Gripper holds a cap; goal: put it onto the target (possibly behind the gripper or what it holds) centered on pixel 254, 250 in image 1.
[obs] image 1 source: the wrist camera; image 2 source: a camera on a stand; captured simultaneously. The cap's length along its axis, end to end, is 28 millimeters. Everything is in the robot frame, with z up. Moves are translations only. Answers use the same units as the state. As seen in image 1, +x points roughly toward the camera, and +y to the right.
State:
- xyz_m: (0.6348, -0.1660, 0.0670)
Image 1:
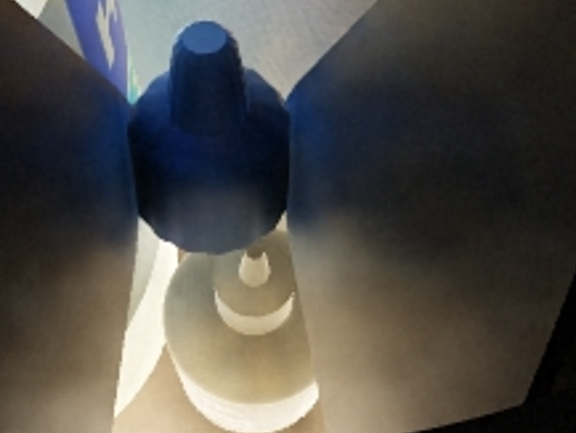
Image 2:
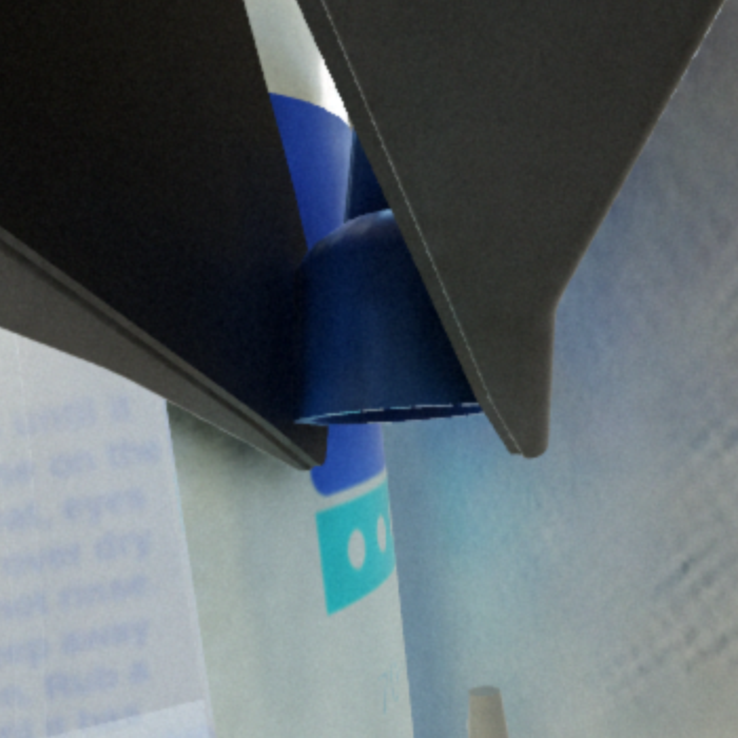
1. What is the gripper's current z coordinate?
0.0670
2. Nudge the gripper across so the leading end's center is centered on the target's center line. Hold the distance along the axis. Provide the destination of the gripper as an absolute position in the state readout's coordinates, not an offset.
(0.6339, -0.1608, 0.0670)
